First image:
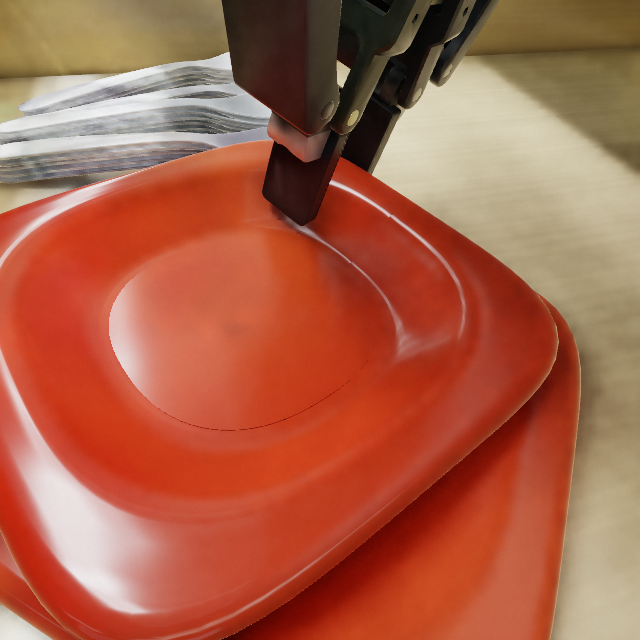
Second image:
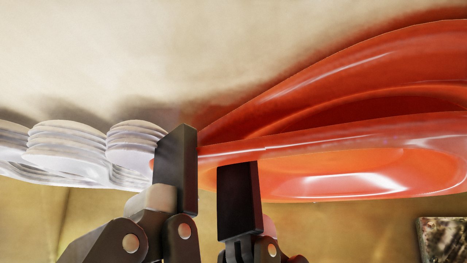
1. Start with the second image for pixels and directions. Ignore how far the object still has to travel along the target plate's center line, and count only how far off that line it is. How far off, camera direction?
5 mm too far from the camera.
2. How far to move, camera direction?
5 mm toward the camera.
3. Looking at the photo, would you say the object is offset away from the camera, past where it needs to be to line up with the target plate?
Yes
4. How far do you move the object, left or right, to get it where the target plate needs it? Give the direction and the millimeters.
24 mm right
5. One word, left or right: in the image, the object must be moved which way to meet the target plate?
right
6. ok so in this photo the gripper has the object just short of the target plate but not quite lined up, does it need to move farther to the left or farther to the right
farther to the right
